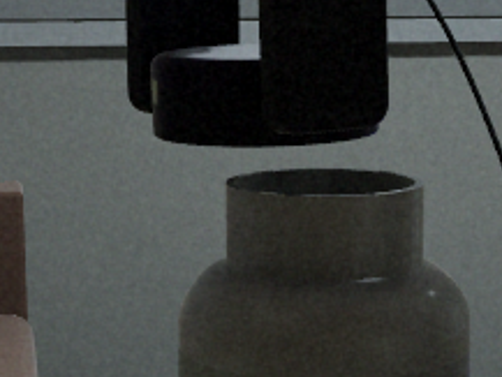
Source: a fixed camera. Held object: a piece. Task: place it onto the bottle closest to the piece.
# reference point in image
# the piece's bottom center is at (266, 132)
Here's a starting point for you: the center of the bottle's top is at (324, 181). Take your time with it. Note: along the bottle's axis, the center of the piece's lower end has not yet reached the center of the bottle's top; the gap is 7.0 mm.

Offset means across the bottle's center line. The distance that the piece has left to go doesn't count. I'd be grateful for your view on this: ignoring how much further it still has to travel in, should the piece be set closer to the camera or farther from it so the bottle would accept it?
closer

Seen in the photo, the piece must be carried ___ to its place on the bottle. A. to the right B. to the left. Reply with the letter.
A

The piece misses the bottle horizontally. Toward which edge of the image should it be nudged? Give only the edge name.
right

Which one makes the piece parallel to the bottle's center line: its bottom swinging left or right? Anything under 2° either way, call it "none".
none

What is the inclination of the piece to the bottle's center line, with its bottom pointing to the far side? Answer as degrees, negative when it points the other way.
1
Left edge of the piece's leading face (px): (153, 135)
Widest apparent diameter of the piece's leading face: 225 px
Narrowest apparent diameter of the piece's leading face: 28 px
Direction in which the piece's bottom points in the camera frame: [0.02, 0.98, 0.21]
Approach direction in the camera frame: [0.00, 0.98, 0.20]
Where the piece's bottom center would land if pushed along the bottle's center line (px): (266, 171)
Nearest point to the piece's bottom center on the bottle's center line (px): (325, 141)
